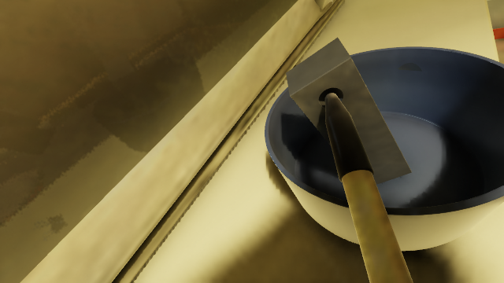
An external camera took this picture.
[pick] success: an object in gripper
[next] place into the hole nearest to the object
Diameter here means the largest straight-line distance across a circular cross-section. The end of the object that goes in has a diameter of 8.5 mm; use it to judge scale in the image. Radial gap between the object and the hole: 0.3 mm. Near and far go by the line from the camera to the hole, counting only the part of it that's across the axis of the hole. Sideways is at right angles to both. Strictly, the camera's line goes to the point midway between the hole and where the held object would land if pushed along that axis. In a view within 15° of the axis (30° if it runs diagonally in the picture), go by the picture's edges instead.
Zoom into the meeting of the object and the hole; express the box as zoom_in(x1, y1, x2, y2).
zoom_in(260, 60, 370, 170)
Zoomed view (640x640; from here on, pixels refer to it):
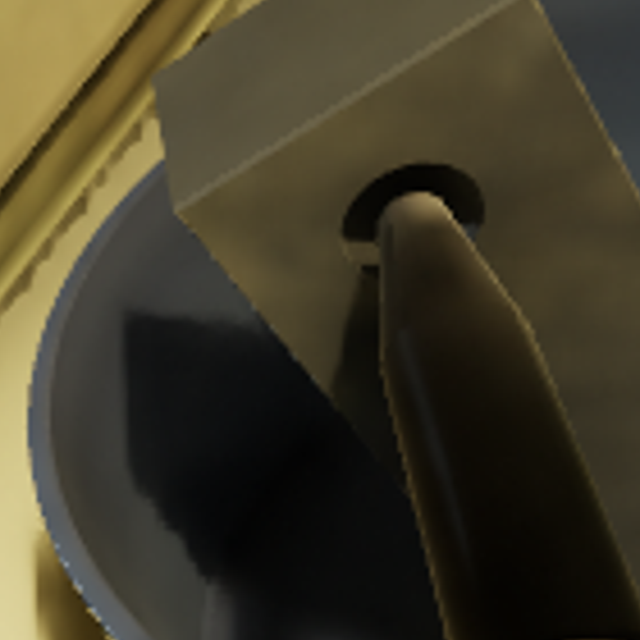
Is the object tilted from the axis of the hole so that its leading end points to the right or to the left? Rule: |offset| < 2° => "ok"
right
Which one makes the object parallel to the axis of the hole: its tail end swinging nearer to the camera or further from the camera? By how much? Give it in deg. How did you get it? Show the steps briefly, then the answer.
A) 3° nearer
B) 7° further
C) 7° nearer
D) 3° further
Leading end at (410, 215)
30 mm back along its center line: (539, 613)
If it were straight, that would be at (550, 566)
The difference has a component of 47.3 px further from the camera
At about 12.72 px/mm, that's 47.3 / 12.72 = 3.7 mm
Its tail end leans asin(3.7 / 30) = 7° that way, so its leading end points nearer to the camera
=> C
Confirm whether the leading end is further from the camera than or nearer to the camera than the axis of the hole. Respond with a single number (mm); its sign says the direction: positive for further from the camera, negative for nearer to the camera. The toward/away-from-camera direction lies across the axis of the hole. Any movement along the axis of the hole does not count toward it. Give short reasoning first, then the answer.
Leading end at (410, 215), hole at (411, 223)
Gap along the axis ≈ 1.5 mm
Pushed straight in, it lands at (405, 202)
Its miss has a component of 22.5 px nearer to the camera
Scale that way ≈ 12.29 px/mm
Offset = 22.5 / 12.29 = 1.8 mm
=> -1.8
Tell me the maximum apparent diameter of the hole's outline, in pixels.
150 px
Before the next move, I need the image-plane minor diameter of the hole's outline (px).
110 px
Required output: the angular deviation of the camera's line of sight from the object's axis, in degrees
44°
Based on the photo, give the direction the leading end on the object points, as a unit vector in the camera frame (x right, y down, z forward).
[0.00, -0.79, 0.62]
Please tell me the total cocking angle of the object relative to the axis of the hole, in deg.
8°
